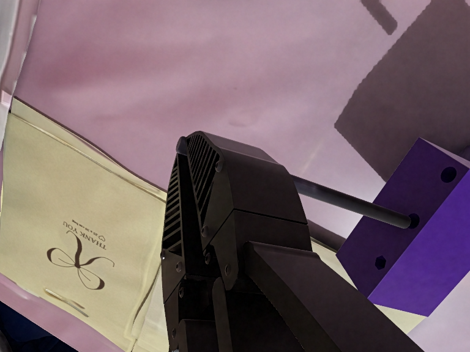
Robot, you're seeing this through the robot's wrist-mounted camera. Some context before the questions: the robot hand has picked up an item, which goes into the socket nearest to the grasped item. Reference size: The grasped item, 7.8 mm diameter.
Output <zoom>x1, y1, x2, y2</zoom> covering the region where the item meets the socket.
<zoom>340, 190, 440, 290</zoom>
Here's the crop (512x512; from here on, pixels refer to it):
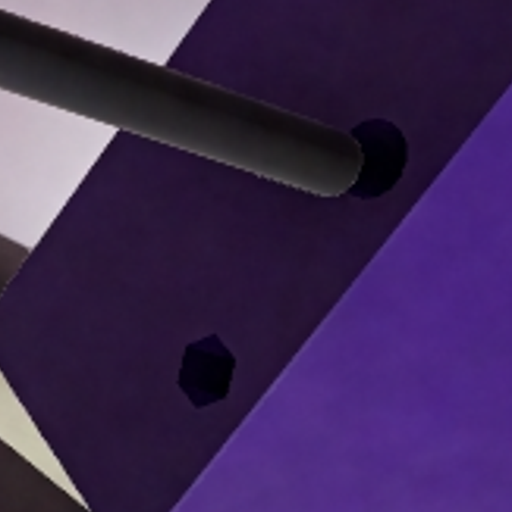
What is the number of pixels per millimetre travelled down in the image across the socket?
8.7
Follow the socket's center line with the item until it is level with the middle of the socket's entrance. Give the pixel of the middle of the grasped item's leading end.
(373,177)
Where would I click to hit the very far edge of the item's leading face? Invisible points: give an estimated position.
(310,154)
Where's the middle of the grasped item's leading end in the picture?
(337,164)
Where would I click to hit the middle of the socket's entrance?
(371,158)
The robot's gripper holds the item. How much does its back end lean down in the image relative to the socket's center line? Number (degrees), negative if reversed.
+1
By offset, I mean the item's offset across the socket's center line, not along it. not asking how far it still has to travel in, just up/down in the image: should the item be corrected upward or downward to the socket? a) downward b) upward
b
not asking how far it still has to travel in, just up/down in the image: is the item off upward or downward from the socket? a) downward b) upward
a
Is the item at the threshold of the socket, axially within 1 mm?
no
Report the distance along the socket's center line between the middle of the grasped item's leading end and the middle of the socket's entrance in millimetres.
5.8 mm
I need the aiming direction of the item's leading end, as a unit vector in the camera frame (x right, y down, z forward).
[0.88, 0.29, 0.37]
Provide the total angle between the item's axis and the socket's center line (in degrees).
1°
